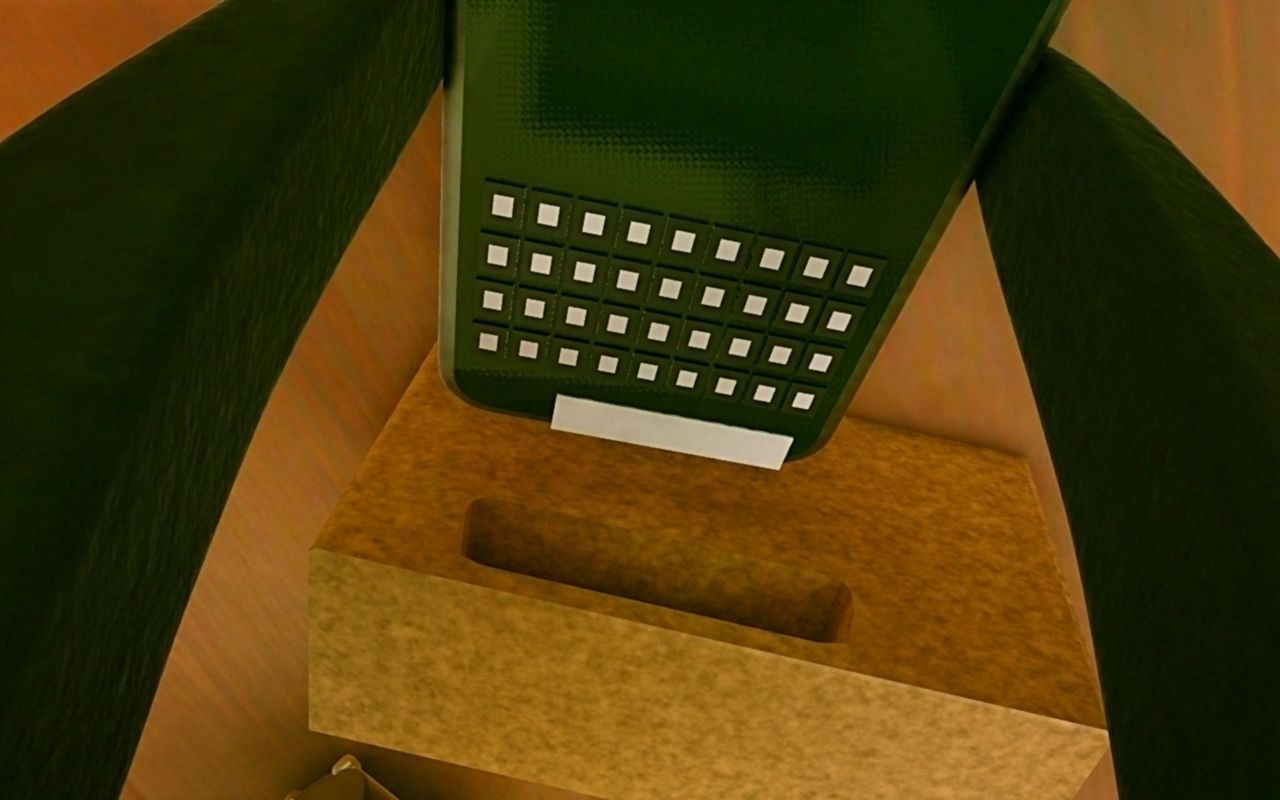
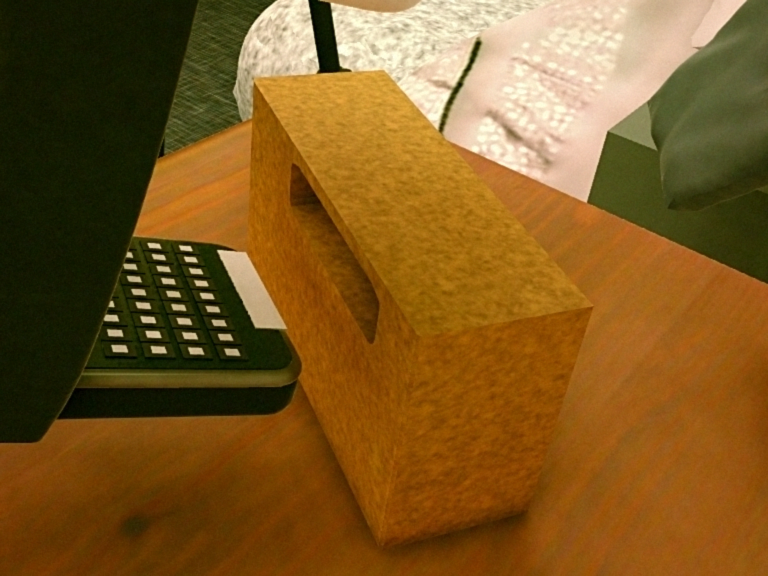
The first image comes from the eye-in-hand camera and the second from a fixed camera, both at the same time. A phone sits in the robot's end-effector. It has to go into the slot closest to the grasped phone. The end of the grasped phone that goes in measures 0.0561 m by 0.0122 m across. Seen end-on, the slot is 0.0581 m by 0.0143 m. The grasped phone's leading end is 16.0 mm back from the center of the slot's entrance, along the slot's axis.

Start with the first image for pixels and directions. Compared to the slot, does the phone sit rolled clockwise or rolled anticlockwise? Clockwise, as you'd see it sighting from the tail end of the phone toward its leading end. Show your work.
Across its leading end, its midline runs from (472, 390) to (793, 445)
Matched to the slot, that would run from (475, 380) to (793, 456)
So it's rolled about 5° anticlockwise
Answer: anticlockwise
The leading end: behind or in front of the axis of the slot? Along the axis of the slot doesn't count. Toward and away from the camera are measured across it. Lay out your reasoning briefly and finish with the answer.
The first image: leading end at (634, 418), slot at (656, 568)
The second image: leading end at (269, 321), slot at (329, 246)
Let g be the gap along the axis, d the offset away from the first image's camera, and s the offset to the right in the first image
s ≈ -8.2 mm
In the first image it looks 20.0 mm out along the axis: 0.74 g + 0.68 d + 0.03 s = 20.0
In the second image it looks 14.8 mm across the axis (down is positive): 0.79 d - 0.62 s = 14.8
Solving: g = 16.1 mm, d = 12.3 mm
Answer: behind
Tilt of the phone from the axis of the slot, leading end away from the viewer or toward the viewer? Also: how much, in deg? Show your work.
If it were straight, the phone would be seen about 55° from end-on
It's seen about 43° from end-on
Its tail end leans 55 - 43 = 12° toward the viewer, so its leading end points away from the viewer
Answer: 12° away
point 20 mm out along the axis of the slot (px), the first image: (684, 460)
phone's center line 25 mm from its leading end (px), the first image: (665, 288)
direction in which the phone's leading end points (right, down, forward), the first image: [-0.16, 0.67, 0.72]
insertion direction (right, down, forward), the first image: [-0.18, 0.81, 0.55]
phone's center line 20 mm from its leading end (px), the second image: (182, 318)
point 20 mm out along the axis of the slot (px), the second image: (244, 257)
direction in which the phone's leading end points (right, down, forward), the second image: [0.88, 0.04, 0.48]
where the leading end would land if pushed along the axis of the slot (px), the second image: (336, 310)
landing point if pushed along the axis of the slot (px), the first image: (615, 501)
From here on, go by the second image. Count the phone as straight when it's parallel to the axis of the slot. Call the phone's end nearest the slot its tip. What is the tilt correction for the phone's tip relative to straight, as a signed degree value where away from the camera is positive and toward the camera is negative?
-7°
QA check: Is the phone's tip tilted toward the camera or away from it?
The tip is tilted 7° away from the camera.
